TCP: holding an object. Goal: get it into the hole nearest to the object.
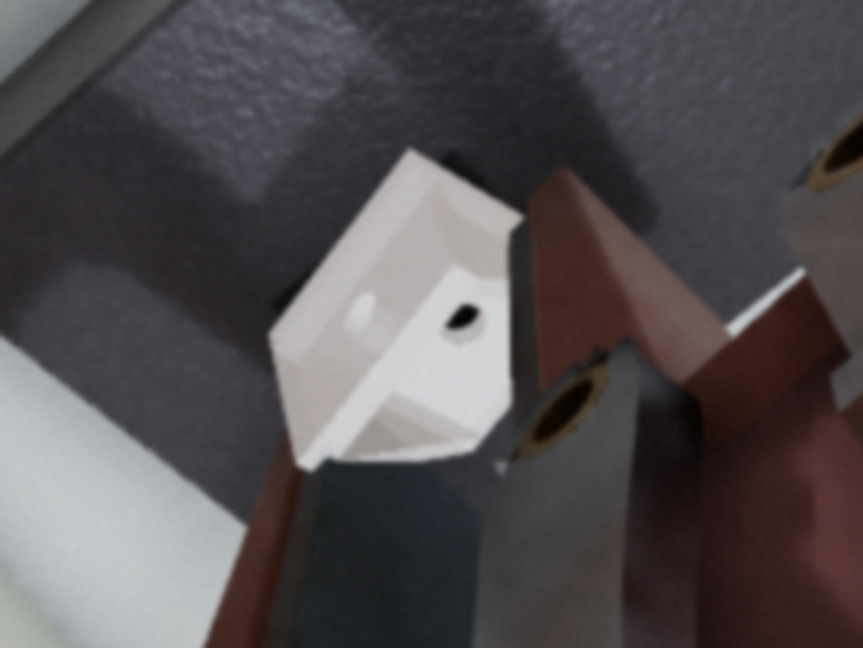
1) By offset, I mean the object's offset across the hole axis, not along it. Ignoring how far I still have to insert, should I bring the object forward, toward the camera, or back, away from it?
I should bring it back.

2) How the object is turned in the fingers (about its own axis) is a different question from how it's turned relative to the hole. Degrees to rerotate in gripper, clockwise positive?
+9°

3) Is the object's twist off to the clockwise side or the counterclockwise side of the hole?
counterclockwise
